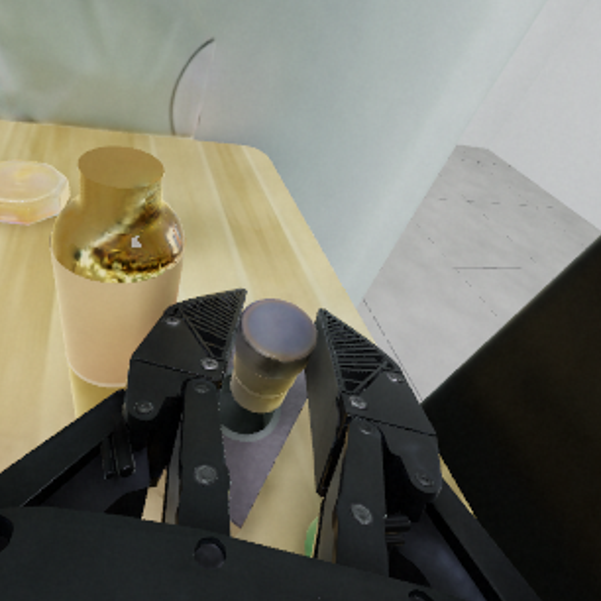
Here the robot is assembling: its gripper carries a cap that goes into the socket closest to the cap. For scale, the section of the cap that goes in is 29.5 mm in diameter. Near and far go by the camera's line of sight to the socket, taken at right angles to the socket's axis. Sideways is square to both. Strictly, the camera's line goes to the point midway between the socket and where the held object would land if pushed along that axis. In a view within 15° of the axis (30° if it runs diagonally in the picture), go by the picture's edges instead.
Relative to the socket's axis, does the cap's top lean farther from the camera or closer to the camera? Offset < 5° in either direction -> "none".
none

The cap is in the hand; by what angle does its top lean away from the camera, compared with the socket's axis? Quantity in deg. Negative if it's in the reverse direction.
1

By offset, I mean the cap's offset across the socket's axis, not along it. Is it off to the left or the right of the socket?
right

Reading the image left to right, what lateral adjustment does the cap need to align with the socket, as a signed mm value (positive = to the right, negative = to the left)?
-3.3 mm

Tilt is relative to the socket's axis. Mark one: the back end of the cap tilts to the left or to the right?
left

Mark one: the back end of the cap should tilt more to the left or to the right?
right

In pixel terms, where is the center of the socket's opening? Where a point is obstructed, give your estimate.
(243, 401)

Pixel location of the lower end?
(257, 387)

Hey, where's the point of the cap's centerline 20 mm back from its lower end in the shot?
(266, 362)

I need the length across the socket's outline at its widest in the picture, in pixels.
65

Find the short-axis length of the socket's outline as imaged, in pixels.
59

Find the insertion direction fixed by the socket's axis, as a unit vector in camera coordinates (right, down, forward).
[-0.24, 0.73, 0.63]

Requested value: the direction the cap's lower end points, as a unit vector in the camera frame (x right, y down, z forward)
[-0.19, 0.77, 0.61]

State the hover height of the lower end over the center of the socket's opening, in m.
0.0167

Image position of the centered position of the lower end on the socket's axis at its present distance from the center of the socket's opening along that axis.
(251, 384)

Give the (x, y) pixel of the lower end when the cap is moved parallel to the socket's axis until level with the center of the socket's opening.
(250, 403)
